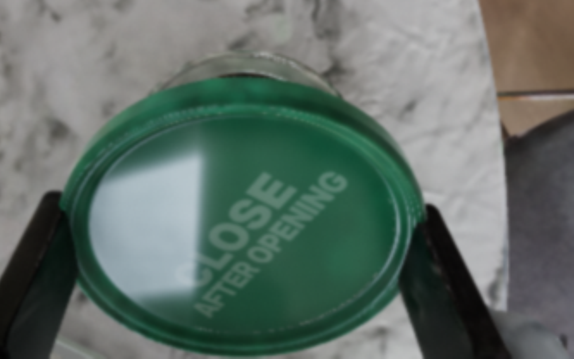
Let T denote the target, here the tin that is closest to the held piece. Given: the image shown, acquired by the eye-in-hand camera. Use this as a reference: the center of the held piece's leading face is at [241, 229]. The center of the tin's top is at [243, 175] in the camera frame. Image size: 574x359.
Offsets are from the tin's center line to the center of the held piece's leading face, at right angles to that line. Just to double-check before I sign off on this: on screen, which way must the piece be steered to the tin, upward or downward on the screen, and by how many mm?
Upward, 3.9 mm
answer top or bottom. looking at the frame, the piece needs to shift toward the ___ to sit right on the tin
top
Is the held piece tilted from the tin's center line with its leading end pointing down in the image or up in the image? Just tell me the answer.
up
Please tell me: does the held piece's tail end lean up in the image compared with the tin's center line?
no
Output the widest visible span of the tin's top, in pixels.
253 px
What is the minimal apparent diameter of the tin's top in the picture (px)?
245 px
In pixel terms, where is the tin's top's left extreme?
[117, 174]
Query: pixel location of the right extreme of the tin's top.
[371, 175]
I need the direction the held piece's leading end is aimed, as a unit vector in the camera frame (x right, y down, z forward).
[0.00, -0.50, 0.87]
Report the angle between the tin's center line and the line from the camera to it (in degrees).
14°
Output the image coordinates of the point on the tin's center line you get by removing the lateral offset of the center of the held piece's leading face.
[241, 214]
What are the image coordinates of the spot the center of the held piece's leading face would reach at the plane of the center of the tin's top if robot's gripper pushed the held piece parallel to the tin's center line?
[243, 186]
